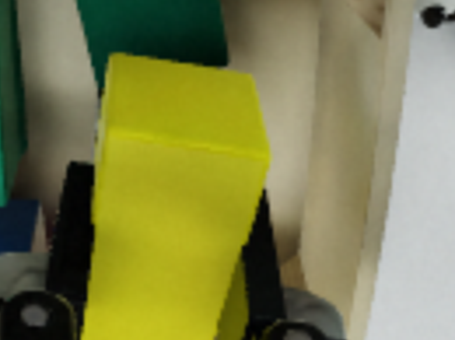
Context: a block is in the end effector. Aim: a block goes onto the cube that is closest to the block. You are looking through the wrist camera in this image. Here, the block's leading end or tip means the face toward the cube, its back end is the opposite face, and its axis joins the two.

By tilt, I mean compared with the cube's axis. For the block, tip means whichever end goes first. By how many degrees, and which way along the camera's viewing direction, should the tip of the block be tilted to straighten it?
5° away from the camera
